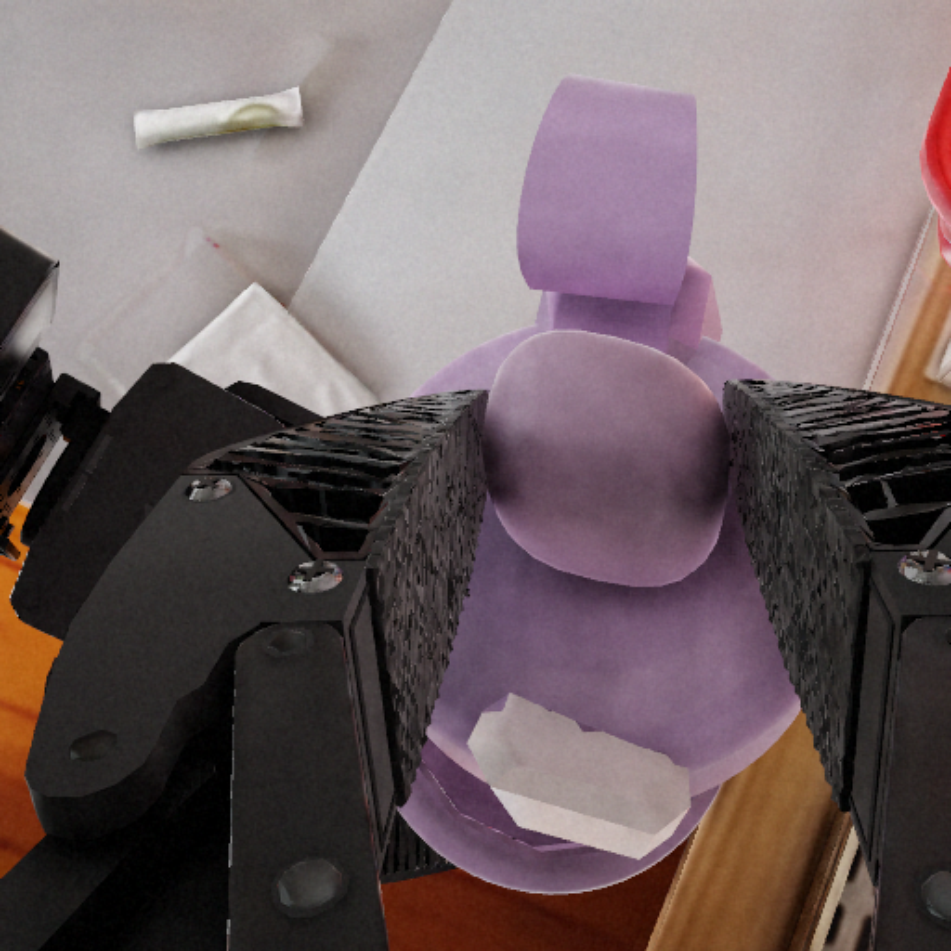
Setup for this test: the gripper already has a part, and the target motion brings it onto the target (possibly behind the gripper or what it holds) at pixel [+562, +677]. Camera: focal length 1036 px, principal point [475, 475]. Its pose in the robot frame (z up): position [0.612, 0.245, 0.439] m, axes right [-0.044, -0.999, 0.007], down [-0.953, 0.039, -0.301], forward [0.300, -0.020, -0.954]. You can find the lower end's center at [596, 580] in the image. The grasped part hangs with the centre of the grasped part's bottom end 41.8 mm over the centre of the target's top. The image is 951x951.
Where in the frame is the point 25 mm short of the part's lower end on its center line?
[592, 521]
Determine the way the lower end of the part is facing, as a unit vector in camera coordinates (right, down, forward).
[0.13, 0.46, 0.88]
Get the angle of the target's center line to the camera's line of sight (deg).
8°
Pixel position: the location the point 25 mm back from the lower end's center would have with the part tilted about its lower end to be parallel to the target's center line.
[615, 547]
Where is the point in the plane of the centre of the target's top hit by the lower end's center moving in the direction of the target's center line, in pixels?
[573, 619]
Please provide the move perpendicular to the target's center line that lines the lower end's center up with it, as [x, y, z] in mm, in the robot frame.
[-12.2, 3.2, 0.0]
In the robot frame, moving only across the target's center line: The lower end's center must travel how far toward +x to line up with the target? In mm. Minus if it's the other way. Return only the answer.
-12.2
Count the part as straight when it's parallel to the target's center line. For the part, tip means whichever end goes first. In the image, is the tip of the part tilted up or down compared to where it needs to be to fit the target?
down
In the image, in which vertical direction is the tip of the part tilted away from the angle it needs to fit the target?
Down
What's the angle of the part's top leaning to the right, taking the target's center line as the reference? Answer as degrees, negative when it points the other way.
-8
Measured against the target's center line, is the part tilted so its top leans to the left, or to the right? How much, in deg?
Left, 8°
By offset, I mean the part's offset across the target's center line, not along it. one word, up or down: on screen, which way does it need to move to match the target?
down
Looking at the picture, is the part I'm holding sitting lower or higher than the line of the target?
higher
